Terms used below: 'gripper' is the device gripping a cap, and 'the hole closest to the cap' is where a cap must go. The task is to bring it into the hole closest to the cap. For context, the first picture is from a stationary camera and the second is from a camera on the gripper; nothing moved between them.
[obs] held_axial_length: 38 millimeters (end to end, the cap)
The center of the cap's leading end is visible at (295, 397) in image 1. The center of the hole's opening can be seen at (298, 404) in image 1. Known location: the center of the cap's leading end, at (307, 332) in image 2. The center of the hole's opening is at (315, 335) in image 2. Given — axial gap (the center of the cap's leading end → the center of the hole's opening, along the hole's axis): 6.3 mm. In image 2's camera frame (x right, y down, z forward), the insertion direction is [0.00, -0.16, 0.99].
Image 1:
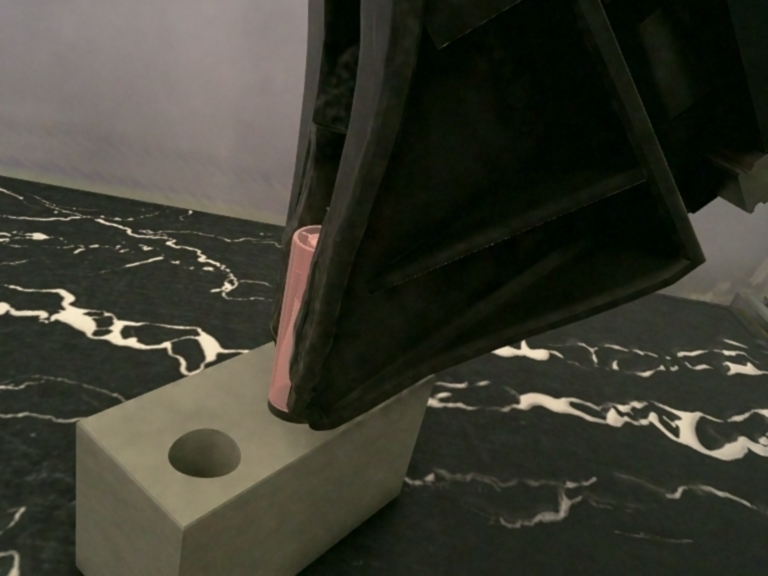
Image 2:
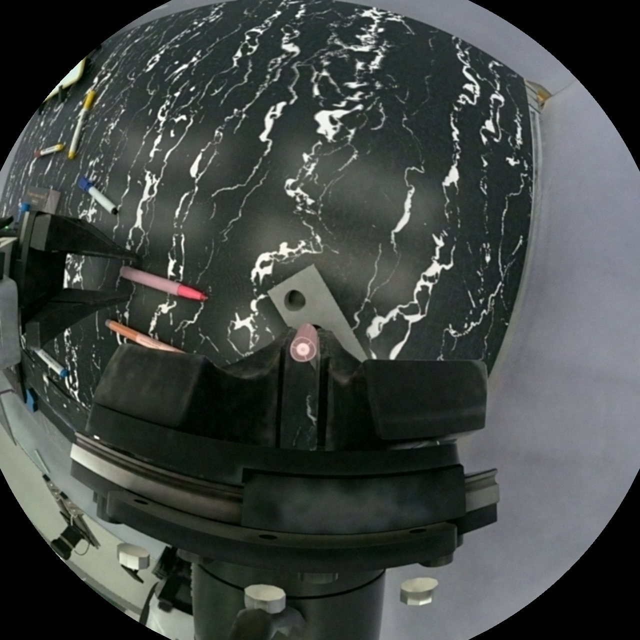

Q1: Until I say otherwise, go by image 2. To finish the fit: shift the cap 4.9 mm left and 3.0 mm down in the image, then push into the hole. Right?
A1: No. That move goes the wrong way. Move the cap 4.9 mm right and 3.0 mm down in the image. Then slide it straight in.

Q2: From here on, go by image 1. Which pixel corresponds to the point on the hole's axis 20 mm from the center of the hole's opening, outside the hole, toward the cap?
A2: (313, 332)

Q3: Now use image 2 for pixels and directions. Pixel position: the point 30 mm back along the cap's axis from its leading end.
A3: (304, 345)

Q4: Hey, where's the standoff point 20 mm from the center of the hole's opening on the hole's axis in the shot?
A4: (314, 342)

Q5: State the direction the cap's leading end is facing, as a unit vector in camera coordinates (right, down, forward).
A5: [0.00, -0.16, 0.99]

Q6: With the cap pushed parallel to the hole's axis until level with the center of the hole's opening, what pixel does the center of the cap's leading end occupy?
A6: (307, 330)

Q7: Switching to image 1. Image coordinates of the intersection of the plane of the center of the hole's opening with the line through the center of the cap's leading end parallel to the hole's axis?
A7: (291, 419)
